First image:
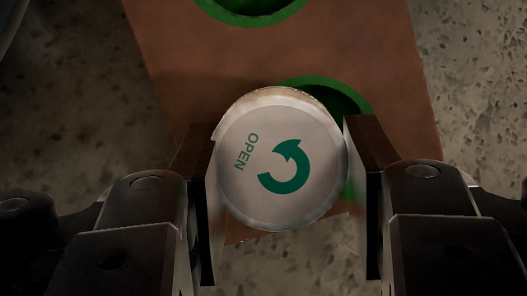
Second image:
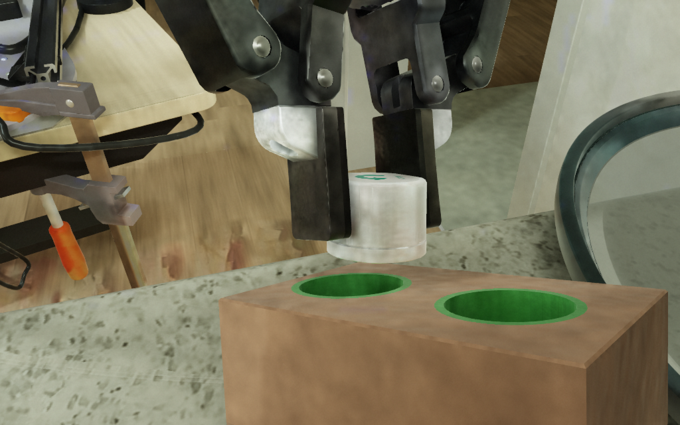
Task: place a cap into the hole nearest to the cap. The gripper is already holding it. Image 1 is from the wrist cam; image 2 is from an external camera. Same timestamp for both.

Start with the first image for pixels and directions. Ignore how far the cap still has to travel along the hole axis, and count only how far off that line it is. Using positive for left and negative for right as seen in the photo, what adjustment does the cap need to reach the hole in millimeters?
-8 mm

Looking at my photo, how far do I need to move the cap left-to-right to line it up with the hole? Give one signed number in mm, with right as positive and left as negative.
+8 mm

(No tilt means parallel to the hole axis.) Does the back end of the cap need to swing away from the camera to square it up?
Yes

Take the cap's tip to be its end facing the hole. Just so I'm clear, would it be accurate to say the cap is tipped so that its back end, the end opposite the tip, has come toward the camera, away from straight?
Yes

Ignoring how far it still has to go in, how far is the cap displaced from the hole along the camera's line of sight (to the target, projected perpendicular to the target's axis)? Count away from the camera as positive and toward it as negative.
-2 mm

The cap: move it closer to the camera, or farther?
Farther
